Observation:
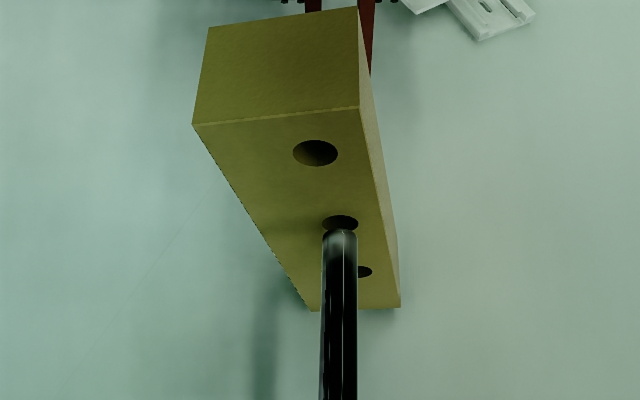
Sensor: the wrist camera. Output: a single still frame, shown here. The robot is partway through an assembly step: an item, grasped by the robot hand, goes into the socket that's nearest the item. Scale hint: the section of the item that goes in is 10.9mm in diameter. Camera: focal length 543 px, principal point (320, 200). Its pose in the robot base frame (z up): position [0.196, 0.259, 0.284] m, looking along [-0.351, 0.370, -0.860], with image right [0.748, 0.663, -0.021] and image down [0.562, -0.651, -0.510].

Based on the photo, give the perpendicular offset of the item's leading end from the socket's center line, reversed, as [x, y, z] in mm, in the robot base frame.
[0.0, 0.0, -1.8]
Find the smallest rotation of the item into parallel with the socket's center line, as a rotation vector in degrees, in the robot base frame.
[-4, -3, 1]
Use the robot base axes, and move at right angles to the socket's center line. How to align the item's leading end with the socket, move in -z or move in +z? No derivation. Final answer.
-z
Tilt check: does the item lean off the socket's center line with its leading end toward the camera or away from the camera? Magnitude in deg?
Toward, 5.2°
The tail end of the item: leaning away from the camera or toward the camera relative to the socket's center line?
Away
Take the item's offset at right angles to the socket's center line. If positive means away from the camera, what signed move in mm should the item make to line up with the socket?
+1.8 mm
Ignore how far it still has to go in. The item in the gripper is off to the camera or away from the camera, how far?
To the camera, 1.8 mm.
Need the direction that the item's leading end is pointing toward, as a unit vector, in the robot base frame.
[-0.64, 0.77, 0.09]
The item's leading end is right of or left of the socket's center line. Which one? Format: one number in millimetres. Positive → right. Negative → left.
0.0
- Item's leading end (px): (340, 233)
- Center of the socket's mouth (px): (340, 224)
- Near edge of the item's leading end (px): (340, 226)
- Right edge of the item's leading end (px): (357, 233)
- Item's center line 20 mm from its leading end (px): (339, 295)
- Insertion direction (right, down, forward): [0.02, -0.86, 0.51]
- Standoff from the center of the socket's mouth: 4.1 mm
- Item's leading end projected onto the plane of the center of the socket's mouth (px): (340, 221)
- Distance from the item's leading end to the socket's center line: 1.8 mm
